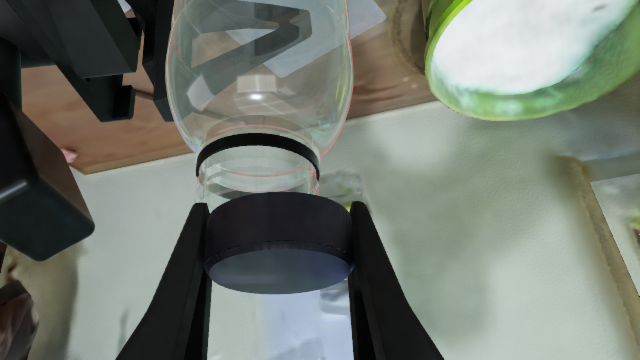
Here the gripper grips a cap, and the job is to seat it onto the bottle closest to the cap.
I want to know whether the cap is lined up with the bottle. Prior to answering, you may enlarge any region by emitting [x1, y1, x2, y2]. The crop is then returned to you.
[150, 30, 470, 350]
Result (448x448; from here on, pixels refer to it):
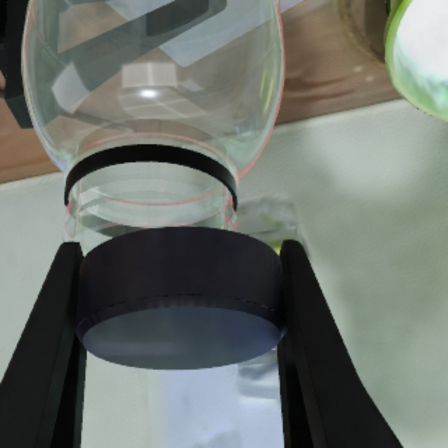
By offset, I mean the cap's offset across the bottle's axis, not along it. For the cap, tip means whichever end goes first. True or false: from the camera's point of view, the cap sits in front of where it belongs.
True
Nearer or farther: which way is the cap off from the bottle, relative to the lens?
Nearer
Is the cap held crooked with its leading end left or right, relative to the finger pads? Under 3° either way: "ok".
ok
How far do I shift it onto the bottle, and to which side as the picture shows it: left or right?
6.6 mm to the left
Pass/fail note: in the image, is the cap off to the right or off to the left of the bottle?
Off to the right
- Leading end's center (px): [182, 272]
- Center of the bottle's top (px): [150, 258]
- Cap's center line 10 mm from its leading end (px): [182, 321]
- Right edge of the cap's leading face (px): [281, 271]
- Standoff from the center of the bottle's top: 9.6 mm
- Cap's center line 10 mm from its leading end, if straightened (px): [181, 321]
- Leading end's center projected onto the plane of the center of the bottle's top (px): [182, 228]
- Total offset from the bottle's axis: 16.2 mm
